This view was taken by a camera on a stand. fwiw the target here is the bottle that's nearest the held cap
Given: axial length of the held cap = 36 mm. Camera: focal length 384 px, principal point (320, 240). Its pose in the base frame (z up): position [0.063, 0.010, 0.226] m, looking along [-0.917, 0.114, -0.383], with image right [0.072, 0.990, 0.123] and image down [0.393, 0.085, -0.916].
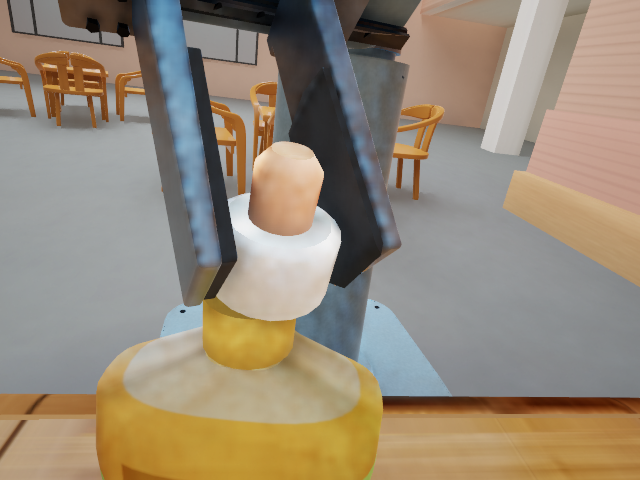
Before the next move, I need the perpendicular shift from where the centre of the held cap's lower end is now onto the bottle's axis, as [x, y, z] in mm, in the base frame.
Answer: [1.7, -4.3, 0.0]
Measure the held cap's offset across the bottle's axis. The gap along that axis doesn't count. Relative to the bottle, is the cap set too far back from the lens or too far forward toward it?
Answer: Too far back from the lens, 1.6 mm.
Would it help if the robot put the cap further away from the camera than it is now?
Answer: No
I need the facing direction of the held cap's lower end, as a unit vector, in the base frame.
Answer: [-0.20, -0.08, -0.98]
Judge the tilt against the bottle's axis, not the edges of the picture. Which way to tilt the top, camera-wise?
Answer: Away from the camera.
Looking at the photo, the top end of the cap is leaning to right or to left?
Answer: right
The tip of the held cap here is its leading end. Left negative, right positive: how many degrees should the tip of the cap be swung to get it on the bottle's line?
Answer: 4°
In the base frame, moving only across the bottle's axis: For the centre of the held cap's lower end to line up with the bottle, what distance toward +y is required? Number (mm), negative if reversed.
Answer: -4.3
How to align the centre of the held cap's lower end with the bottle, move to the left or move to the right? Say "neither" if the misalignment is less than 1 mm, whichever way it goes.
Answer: Left
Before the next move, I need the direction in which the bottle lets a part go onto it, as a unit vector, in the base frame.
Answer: [0.00, 0.00, -1.00]
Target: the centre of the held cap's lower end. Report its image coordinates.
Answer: (269, 277)
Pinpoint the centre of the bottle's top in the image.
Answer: (251, 291)
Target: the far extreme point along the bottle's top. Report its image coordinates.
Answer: (254, 269)
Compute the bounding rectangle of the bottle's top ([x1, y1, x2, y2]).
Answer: [202, 269, 299, 319]
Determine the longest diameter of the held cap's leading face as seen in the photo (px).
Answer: 118 px
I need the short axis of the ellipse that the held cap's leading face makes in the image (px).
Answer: 77 px
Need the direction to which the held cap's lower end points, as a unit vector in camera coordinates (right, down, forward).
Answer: [-0.21, 0.81, 0.55]
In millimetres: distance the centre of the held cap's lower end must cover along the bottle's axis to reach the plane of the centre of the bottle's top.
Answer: 3.8 mm
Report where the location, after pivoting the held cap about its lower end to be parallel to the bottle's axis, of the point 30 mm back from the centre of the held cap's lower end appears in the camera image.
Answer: (278, 165)
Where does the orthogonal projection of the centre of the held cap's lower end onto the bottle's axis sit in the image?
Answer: (252, 279)
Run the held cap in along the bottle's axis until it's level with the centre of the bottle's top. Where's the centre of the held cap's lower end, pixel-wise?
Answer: (268, 289)
